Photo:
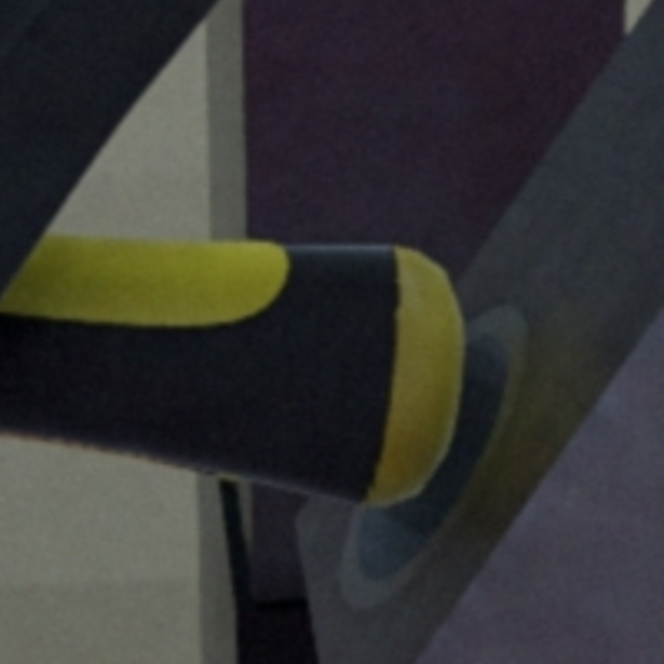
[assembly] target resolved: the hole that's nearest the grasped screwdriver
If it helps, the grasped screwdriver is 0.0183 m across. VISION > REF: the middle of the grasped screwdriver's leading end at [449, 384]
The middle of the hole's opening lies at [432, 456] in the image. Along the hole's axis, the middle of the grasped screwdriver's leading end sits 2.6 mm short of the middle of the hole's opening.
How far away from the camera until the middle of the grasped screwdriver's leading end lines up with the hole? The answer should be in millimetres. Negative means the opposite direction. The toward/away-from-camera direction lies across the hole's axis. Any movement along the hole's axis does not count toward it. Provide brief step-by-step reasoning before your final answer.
Leading end at [449, 384], hole at [432, 456]
Gap along the axis ≈ 2.6 mm
Pushed straight in, it lands at [480, 401]
Its miss has a component of 16.3 px nearer to the camera
Scale that way ≈ 4.34 px/mm
Offset = 16.3 / 4.34 = 3.8 mm
Answer: 3.8
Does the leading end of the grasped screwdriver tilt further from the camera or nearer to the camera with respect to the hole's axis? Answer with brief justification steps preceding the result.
If it were straight, the grasped screwdriver would be seen about 72° from end-on
It's seen about 81° from end-on
Its rear end leans 81 - 72 = 9° further from the camera, so its leading end points nearer to the camera
Answer: Nearer
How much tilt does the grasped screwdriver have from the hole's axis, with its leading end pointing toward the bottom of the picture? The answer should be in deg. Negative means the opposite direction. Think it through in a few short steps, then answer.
Leading end at [449, 384]
20 mm back along its center line: [168, 351]
If it were straight, that would be at [208, 253]
The difference has a component of 105.5 px toward the bottom of the picture
At about 14.35 px/mm, that's 105.5 / 14.35 = 7.4 mm
Its rear end leans asin(7.4 / 20) = 22° that way, so its leading end points toward the top of the picture
Answer: -22
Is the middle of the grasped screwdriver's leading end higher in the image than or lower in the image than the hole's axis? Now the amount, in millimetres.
Higher, 5.0 mm
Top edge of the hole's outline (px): [499, 333]
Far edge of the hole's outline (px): [395, 436]
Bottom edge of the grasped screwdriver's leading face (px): [435, 497]
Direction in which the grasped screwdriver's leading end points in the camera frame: [0.98, 0.11, 0.15]
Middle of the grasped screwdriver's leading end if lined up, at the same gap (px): [401, 439]
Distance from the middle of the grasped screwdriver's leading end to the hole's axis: 6.3 mm
